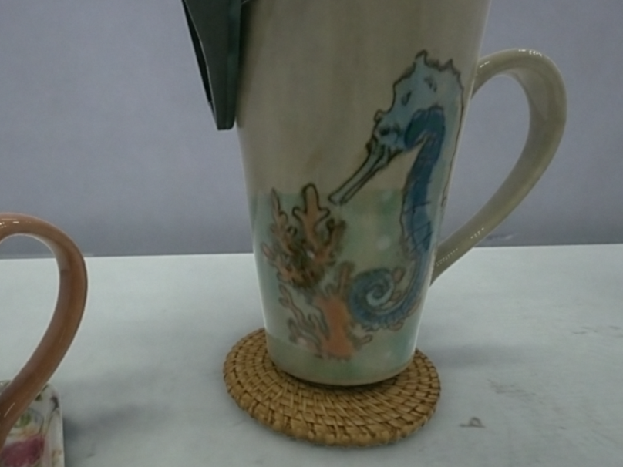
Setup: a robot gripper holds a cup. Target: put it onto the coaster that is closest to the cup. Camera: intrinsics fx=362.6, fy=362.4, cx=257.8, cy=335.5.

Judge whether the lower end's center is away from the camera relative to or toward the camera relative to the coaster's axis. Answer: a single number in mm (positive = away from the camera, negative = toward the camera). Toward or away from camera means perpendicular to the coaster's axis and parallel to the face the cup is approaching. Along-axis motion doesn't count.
11.1
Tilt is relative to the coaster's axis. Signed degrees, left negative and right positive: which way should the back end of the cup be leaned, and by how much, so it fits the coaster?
+4°
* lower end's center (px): [337, 347]
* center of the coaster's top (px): [330, 361]
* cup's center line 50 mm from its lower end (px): [340, 255]
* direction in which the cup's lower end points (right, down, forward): [0.07, 0.90, 0.44]
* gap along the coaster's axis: 3.0 mm
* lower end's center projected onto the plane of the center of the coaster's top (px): [337, 351]
